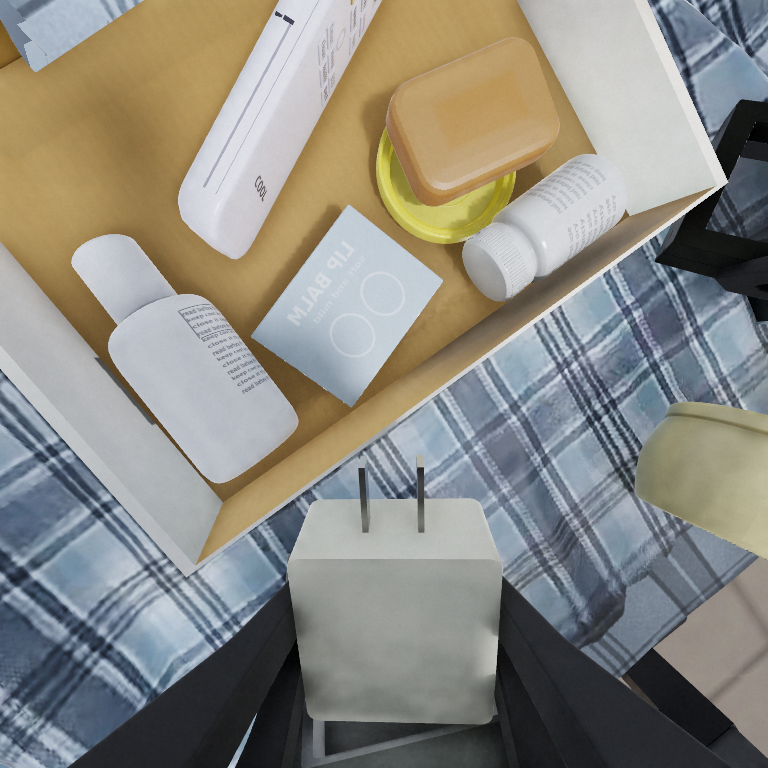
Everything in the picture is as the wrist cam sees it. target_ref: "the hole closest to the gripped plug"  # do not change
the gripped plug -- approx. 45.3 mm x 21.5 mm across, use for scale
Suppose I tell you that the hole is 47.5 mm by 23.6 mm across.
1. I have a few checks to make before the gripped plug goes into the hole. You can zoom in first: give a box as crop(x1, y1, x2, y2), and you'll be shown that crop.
crop(230, 328, 670, 768)
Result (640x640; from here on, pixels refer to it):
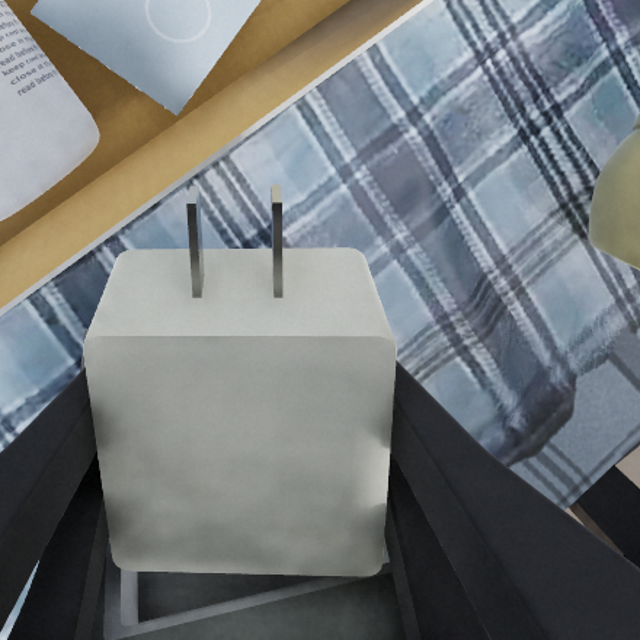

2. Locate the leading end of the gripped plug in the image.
[246, 508]

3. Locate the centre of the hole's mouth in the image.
[247, 513]

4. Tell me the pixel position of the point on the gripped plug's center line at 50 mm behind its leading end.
[237, 281]

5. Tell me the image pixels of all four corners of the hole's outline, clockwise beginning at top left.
[122, 472], [344, 426], [394, 561], [120, 627]

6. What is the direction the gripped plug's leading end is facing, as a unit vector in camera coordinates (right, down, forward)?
[0.04, 0.96, 0.28]

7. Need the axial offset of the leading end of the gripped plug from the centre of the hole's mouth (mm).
2.2 mm

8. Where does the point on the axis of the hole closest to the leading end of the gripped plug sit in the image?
[247, 506]

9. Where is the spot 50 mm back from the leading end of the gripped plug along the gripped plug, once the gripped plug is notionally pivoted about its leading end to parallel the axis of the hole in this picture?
[231, 316]

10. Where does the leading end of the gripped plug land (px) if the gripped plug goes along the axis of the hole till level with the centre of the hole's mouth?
[246, 515]

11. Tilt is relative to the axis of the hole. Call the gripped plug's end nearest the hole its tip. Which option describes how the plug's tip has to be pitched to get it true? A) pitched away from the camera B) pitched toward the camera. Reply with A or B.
A

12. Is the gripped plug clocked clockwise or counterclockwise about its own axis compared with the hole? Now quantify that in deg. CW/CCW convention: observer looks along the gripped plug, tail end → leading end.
clockwise, 11 deg

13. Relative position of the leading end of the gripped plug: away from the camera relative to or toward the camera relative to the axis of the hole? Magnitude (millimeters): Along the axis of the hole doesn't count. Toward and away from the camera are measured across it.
toward, 0.3 mm

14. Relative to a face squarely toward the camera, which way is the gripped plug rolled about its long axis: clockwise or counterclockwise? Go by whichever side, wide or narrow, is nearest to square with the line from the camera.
clockwise

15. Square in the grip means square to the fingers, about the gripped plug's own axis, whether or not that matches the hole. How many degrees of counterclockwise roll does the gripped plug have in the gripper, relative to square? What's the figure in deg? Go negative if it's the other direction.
-1

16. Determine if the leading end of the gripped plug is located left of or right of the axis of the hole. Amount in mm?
left, 0.2 mm

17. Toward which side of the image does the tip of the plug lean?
Left

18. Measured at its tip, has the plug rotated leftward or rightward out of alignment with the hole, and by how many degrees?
Leftward, 2°

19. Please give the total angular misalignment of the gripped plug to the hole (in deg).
8 deg
